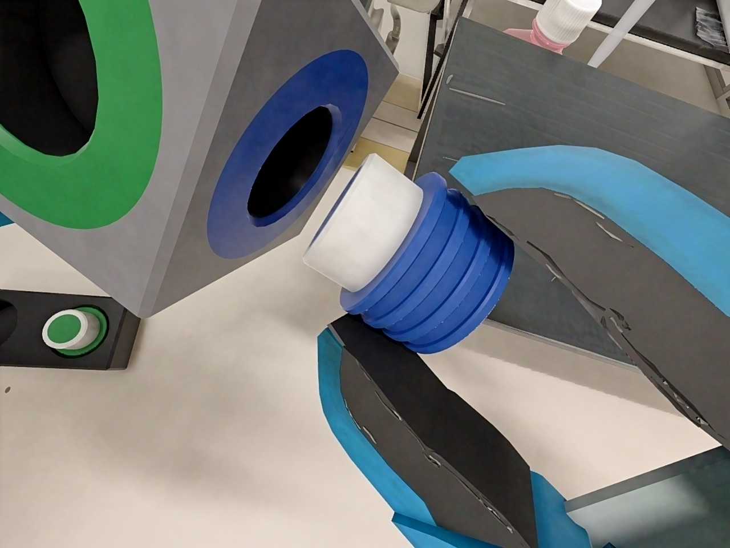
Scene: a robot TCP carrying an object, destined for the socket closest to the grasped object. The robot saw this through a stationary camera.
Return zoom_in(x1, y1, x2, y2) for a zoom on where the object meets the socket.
zoom_in(180, 0, 600, 420)
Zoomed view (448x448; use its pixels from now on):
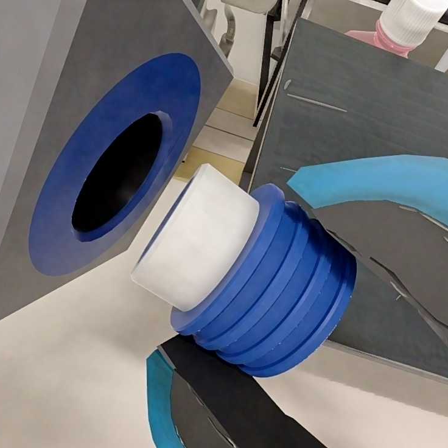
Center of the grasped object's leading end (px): (164, 220)
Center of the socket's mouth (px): (125, 183)
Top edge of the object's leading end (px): (203, 161)
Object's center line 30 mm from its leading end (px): (262, 287)
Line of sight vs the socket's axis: 70°
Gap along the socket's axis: 13.6 mm
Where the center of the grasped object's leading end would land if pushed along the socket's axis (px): (119, 184)
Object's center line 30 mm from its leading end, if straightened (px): (263, 299)
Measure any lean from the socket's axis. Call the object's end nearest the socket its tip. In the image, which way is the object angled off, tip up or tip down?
Tip down
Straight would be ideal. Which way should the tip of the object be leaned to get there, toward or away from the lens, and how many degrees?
Away from the lens, 13°
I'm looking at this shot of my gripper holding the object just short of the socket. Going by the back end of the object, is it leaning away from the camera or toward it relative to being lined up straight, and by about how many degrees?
Away from the camera, 13°
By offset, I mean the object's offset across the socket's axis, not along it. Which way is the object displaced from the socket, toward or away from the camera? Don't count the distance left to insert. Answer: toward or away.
toward
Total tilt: 14°
